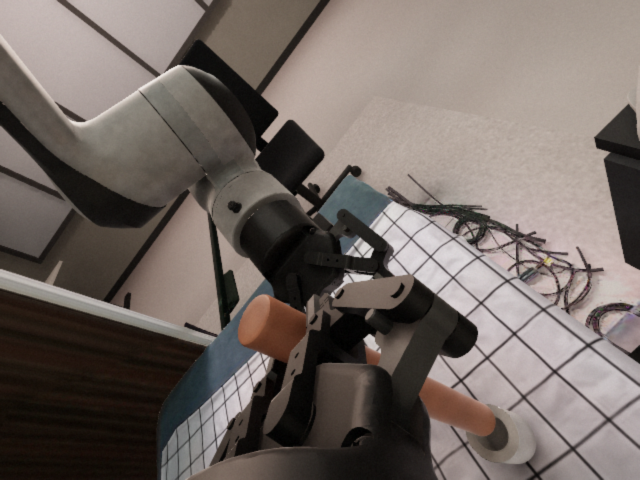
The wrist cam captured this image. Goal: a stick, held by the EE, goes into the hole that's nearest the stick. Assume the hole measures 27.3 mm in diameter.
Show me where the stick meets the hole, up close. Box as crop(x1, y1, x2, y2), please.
crop(400, 350, 530, 480)
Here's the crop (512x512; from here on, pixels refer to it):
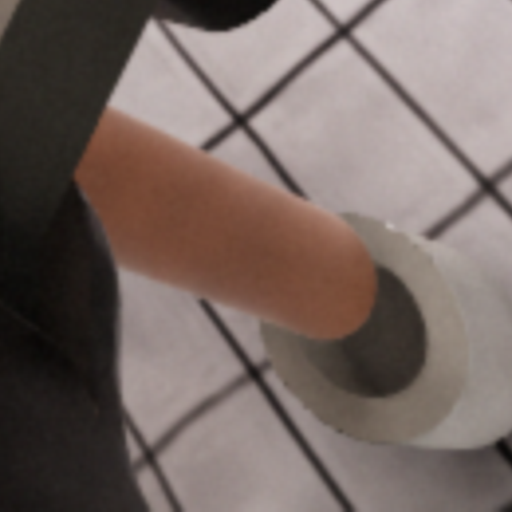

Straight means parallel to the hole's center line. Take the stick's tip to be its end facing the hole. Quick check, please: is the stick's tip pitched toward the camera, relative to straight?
Yes

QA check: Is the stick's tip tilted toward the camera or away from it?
The tip is tilted 5° toward the camera.

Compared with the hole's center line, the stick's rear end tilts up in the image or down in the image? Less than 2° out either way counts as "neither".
Up

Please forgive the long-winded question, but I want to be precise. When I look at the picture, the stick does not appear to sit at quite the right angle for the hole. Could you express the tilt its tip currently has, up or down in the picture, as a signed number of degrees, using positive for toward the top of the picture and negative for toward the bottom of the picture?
-4°

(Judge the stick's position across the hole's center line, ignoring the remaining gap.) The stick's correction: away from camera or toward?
Toward the camera.

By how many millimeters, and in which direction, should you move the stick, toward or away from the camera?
7 mm toward the camera

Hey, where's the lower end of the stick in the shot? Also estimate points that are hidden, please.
(318, 273)

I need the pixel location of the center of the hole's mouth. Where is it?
(357, 323)

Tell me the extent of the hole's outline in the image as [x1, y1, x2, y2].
[291, 252, 427, 398]

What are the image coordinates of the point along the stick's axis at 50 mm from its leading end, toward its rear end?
(208, 225)

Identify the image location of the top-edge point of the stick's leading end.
(321, 211)

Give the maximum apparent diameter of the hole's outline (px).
157 px

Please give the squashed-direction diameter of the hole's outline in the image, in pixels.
122 px

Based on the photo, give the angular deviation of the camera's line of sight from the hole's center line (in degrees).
17°

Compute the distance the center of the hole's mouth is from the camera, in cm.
35.1 cm

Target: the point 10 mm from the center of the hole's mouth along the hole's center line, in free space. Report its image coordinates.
(341, 319)

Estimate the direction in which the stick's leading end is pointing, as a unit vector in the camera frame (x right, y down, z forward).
[0.70, 0.49, 0.52]

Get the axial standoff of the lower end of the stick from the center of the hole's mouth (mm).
3 mm

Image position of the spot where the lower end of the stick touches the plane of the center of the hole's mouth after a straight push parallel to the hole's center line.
(322, 274)
